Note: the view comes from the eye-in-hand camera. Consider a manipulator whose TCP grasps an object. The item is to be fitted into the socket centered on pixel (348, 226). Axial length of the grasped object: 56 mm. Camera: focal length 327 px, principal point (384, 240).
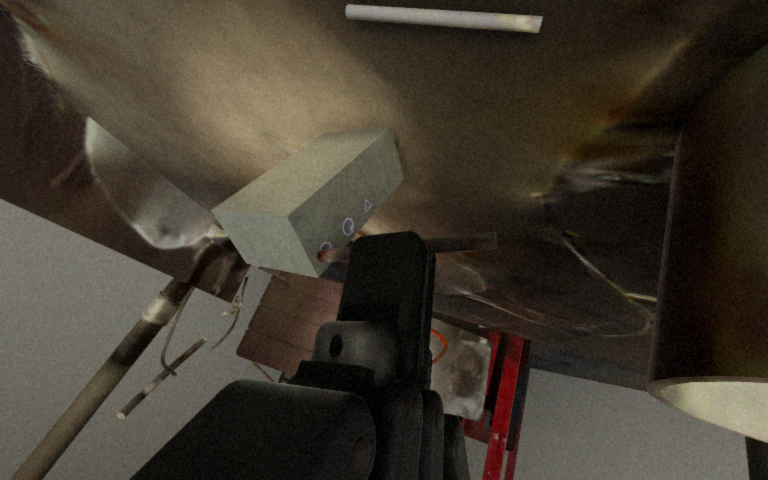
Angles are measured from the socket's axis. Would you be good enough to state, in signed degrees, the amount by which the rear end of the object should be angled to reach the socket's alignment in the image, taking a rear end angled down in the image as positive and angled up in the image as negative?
+11°
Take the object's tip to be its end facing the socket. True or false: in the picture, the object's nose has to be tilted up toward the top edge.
True
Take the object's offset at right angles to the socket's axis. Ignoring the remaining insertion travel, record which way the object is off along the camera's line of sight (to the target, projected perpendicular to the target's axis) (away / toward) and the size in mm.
Toward, 19.0 mm
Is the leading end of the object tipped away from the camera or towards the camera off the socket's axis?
towards
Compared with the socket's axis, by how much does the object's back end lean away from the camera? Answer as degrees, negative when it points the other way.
4
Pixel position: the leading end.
(321, 255)
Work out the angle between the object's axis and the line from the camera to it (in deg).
52 deg
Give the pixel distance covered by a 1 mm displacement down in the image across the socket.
2.6
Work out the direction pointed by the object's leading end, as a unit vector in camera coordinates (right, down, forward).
[-0.89, 0.09, 0.45]
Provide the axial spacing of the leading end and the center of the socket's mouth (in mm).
5.1 mm
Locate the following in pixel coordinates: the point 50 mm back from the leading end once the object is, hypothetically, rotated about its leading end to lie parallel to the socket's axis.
(469, 279)
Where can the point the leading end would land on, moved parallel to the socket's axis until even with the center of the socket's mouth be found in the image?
(310, 254)
